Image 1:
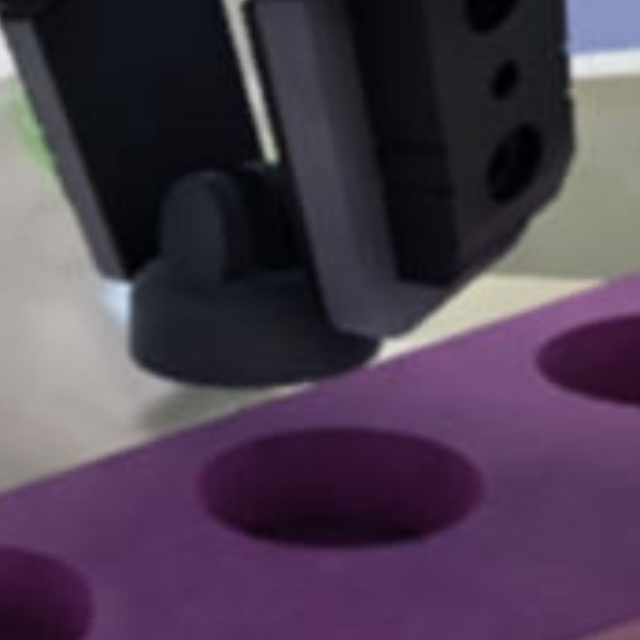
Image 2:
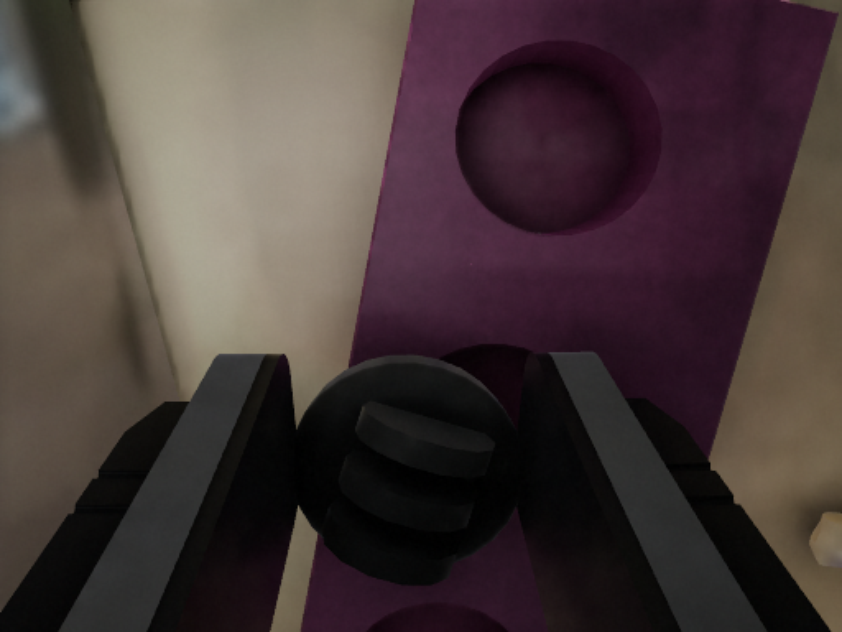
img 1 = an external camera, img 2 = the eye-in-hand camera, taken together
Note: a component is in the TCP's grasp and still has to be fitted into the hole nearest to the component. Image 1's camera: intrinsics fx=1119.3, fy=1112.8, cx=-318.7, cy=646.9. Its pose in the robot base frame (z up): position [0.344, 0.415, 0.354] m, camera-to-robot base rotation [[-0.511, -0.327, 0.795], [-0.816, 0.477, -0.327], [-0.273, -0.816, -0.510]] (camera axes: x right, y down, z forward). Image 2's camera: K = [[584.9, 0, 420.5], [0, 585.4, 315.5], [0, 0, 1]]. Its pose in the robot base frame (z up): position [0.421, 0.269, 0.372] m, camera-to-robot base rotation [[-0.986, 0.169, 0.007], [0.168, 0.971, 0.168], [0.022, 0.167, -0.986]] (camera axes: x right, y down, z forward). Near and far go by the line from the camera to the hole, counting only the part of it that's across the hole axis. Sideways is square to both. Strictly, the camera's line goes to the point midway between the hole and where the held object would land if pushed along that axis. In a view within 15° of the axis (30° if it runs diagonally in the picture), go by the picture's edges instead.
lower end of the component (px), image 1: [249, 349]
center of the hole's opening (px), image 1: [330, 483]
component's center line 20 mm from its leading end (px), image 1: [260, 172]
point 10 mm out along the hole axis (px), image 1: [332, 401]
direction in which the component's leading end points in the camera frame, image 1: [0.19, 0.84, 0.50]
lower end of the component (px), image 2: [407, 448]
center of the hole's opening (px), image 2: [493, 428]
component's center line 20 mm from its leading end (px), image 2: [409, 509]
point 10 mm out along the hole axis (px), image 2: [504, 454]
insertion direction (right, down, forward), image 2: [-0.02, -0.17, 0.99]
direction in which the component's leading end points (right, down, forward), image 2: [-0.03, -0.08, 1.00]
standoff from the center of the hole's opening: 13 mm
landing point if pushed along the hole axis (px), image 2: [407, 416]
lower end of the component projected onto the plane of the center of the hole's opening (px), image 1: [250, 446]

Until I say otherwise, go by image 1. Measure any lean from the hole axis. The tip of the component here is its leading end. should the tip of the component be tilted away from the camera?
yes

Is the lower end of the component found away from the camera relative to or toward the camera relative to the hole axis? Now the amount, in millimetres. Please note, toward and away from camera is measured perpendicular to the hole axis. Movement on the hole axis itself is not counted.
away, 11 mm

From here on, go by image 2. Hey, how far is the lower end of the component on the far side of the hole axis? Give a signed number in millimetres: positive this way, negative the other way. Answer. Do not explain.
-5

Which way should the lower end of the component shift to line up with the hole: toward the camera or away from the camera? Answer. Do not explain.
away
